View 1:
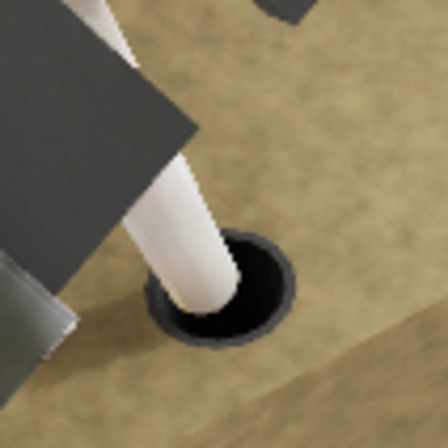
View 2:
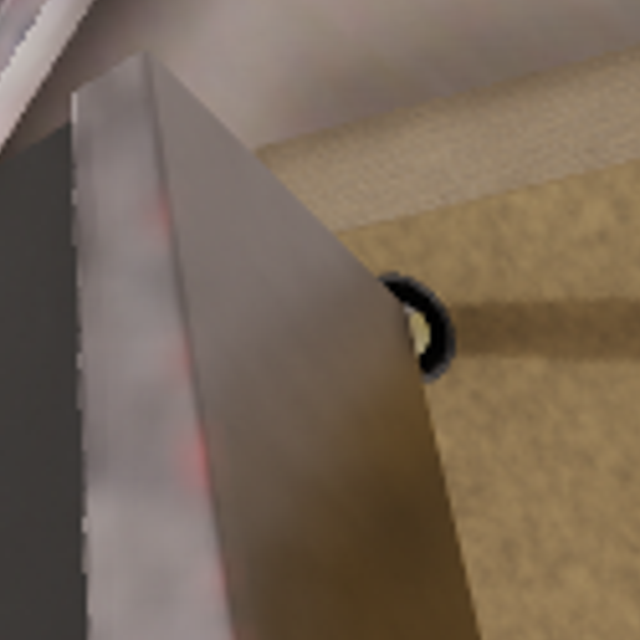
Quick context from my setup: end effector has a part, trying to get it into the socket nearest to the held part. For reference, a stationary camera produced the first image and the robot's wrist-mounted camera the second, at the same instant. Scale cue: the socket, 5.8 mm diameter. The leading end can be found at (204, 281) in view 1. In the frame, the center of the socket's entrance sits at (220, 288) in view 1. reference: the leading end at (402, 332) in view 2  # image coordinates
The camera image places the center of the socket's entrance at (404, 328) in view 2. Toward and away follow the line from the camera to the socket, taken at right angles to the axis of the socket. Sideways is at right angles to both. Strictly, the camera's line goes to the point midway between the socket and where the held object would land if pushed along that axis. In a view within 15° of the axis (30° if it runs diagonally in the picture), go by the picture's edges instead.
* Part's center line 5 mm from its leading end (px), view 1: (175, 235)
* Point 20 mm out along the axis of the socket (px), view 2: (199, 467)
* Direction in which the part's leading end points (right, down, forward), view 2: [0.42, -0.17, 0.89]
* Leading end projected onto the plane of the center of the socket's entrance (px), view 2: (415, 324)
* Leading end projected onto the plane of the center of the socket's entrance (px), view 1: (206, 298)
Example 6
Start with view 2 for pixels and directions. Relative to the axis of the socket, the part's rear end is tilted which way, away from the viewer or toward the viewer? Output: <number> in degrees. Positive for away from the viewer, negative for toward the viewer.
-16
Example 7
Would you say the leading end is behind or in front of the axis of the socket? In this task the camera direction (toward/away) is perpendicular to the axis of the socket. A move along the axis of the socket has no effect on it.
In front
